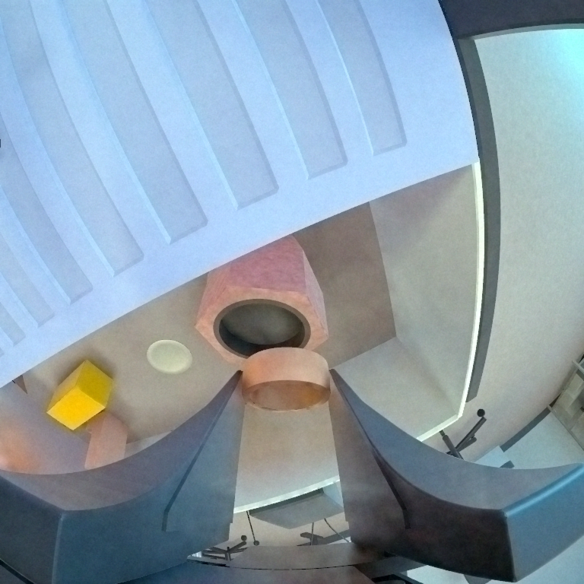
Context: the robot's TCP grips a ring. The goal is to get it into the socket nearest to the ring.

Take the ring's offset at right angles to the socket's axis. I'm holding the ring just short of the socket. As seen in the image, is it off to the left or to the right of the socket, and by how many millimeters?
To the right, 12.1 mm
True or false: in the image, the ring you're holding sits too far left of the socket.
False
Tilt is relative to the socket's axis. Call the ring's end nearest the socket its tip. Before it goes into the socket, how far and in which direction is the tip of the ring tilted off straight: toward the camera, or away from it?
5° toward the camera
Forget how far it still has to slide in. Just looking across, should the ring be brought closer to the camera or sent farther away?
closer
